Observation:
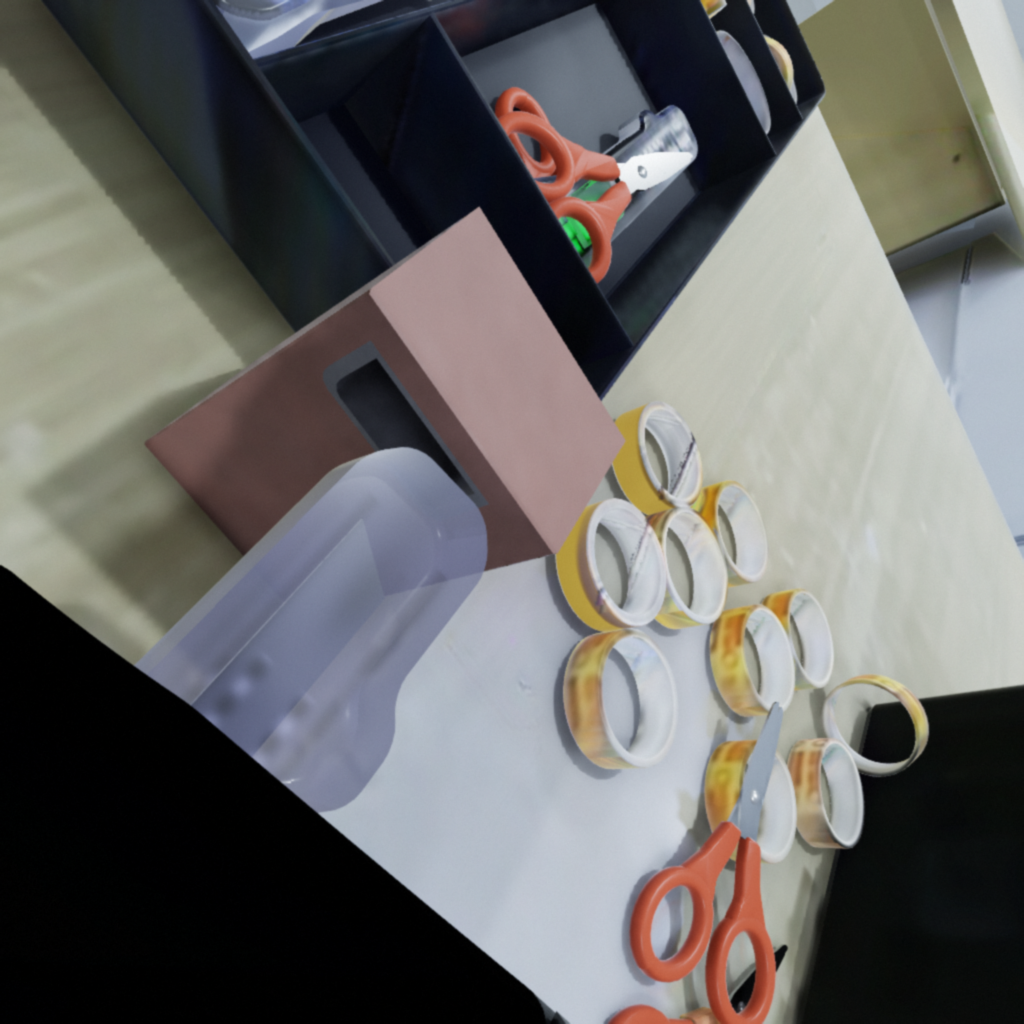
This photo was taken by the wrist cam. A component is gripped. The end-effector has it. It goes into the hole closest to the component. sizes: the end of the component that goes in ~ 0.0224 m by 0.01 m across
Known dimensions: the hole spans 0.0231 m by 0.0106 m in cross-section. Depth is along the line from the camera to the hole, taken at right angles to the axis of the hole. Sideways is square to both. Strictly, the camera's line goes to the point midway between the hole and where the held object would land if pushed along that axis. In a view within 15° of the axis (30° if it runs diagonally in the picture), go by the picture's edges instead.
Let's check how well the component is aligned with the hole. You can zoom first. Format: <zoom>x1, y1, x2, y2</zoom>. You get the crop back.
<zoom>160, 210, 730, 780</zoom>
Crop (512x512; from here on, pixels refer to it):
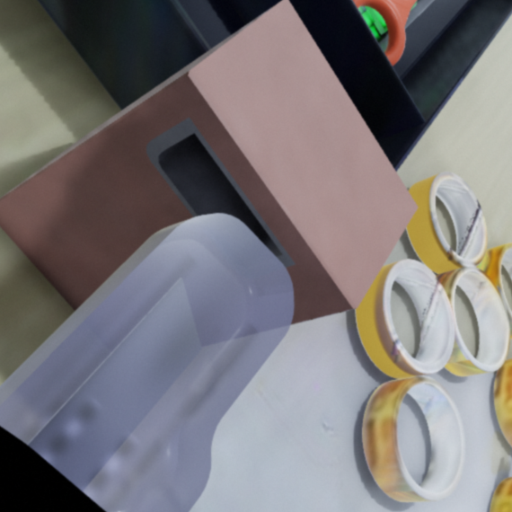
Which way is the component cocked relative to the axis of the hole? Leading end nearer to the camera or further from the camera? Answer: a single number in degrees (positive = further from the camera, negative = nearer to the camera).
-13
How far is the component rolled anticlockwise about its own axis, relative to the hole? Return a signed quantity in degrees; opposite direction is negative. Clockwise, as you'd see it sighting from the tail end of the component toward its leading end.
1
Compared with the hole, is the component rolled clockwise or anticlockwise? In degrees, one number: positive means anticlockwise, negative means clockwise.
1
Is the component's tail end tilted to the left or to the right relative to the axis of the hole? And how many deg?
0 deg
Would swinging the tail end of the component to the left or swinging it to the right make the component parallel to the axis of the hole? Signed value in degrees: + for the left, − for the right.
0
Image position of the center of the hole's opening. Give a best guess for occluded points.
(218, 206)
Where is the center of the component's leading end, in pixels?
(250, 251)
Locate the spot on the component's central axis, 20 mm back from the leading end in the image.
(163, 351)
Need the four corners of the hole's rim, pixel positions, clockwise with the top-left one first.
(152, 157), (194, 133), (282, 254), (238, 269)
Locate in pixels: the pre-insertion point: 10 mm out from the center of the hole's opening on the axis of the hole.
(183, 242)
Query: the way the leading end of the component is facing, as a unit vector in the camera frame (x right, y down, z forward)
[0.53, -0.68, 0.50]
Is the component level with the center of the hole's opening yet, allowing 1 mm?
No
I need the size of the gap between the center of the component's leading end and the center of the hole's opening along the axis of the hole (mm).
6.6
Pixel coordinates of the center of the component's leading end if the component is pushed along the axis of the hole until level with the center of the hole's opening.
(271, 226)
